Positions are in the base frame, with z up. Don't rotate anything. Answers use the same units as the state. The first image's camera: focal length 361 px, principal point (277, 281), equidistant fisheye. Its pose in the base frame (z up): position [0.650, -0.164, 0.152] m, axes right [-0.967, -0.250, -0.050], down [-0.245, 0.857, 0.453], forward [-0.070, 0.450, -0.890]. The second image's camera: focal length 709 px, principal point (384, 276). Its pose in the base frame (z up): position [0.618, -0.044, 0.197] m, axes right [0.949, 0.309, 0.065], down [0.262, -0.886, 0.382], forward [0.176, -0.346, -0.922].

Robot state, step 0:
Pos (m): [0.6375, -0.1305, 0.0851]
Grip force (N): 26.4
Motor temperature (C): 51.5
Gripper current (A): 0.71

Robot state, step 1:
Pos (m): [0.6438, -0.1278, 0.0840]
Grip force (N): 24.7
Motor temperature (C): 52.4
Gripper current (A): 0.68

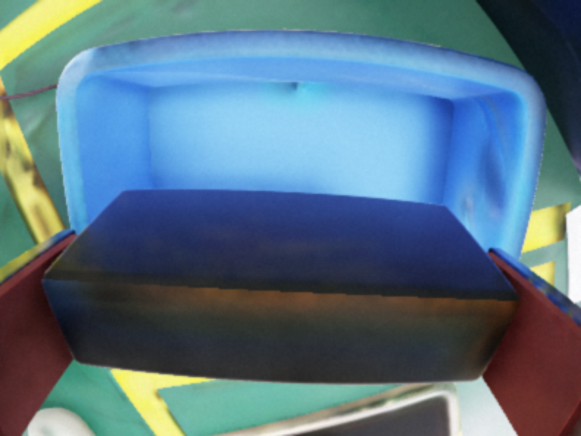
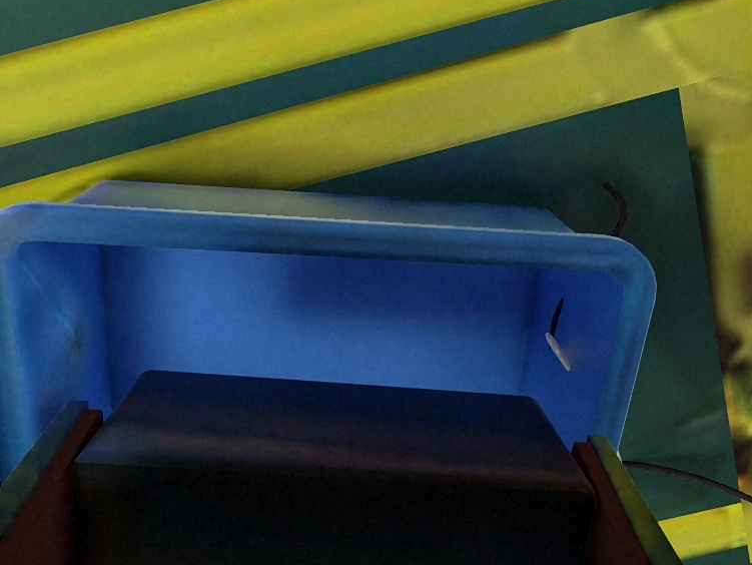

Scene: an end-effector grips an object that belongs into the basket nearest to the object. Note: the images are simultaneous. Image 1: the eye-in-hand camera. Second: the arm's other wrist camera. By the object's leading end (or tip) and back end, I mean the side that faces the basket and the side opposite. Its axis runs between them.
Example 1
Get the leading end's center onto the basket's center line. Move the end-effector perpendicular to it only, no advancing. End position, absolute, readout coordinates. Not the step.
[0.6402, -0.1324, 0.0840]

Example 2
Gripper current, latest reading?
0.68 A

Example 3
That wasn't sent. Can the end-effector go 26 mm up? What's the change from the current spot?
[0.0000, 0.0000, 0.0260]

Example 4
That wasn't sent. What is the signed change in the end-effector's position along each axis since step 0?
[0.0063, 0.0027, -0.0011]
